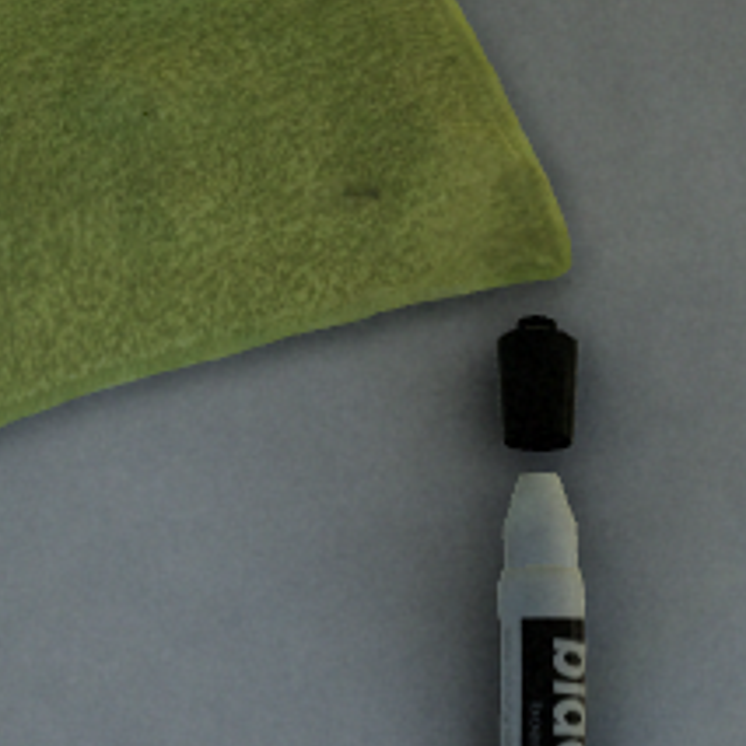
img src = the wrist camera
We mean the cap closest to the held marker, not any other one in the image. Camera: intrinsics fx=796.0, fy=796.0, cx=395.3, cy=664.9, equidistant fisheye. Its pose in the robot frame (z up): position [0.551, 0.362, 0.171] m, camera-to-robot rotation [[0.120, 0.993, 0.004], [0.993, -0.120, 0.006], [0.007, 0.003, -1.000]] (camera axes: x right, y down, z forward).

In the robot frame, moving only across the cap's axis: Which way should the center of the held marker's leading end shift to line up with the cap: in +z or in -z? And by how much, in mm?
Unclear from this view: probably between 16 mm -z and 6 mm -z. A closer look or another angle would help.

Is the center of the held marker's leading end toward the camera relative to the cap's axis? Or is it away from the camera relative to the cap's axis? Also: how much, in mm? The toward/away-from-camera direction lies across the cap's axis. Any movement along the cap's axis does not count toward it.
Hard to tell from this view: somewhere between 17 mm toward and 6 mm toward. I'd look again from closer, or from another side.

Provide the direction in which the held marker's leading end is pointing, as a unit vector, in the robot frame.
[-0.99, 0.11, 0.02]

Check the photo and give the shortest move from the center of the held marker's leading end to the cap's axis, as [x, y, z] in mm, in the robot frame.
[0.2, 1.4, -7.9]

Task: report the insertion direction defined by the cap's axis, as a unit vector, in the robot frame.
[-0.99, 0.15, 0.00]

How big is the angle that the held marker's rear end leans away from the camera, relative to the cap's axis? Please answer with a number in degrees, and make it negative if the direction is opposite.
1.5

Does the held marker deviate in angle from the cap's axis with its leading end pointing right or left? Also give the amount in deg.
Left, 2.0°

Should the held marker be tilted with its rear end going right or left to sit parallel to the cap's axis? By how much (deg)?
Left, 2.0°
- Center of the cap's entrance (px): (538, 441)
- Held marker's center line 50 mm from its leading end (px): (541, 727)
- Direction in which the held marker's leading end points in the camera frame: [-0.01, -1.00, -0.02]
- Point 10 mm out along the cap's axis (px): (538, 486)
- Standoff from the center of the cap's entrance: 10 mm
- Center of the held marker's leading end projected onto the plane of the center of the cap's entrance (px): (538, 430)
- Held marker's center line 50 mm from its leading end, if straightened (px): (533, 728)
